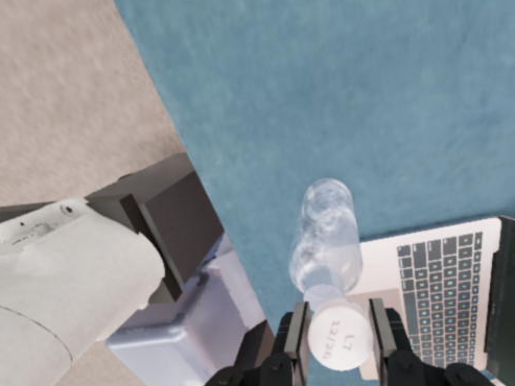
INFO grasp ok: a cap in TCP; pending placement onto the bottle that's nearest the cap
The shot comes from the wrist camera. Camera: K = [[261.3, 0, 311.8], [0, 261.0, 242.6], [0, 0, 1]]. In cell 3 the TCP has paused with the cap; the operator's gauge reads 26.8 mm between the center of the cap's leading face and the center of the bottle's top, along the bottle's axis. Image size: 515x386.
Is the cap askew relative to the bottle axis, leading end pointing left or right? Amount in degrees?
right, 3°

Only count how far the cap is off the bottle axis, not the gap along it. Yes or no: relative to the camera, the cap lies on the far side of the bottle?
No

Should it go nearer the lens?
No

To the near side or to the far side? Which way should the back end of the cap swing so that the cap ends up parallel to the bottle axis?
far side

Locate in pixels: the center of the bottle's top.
(323, 299)

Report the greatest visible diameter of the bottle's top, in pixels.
40 px

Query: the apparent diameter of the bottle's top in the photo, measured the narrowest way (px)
29 px

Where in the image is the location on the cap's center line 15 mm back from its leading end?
(339, 337)

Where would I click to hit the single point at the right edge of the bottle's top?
(343, 300)

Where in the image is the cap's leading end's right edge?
(370, 329)

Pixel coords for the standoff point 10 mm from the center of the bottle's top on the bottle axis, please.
(322, 311)

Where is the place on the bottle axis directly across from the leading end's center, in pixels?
(321, 333)

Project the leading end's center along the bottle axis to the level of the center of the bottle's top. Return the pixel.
(339, 293)
